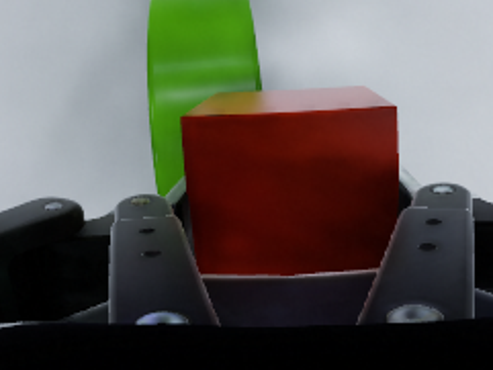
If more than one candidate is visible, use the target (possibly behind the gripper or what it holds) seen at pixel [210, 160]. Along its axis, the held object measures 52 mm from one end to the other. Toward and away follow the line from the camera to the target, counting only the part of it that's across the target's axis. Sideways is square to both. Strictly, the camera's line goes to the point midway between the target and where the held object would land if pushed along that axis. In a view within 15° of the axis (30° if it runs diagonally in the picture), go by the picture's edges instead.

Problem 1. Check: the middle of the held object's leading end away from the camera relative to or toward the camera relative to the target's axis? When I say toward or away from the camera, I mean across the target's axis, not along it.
Away

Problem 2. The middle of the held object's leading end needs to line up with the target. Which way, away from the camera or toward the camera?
Toward

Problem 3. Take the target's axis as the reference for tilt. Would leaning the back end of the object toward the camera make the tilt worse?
Yes

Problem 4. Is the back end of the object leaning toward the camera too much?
Yes

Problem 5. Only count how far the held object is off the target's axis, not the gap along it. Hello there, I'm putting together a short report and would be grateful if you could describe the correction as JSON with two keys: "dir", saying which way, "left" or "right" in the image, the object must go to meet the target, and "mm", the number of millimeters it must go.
{"dir": "left", "mm": 26.0}

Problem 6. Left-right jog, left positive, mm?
26.0 mm

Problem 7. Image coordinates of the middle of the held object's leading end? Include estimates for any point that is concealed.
[293, 162]

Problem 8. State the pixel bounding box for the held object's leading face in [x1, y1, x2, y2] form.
[214, 85, 369, 232]

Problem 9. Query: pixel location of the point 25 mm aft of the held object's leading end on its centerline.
[293, 183]

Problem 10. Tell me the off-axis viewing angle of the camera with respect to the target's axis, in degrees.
14

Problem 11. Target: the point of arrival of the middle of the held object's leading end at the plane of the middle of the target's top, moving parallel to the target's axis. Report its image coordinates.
[290, 158]
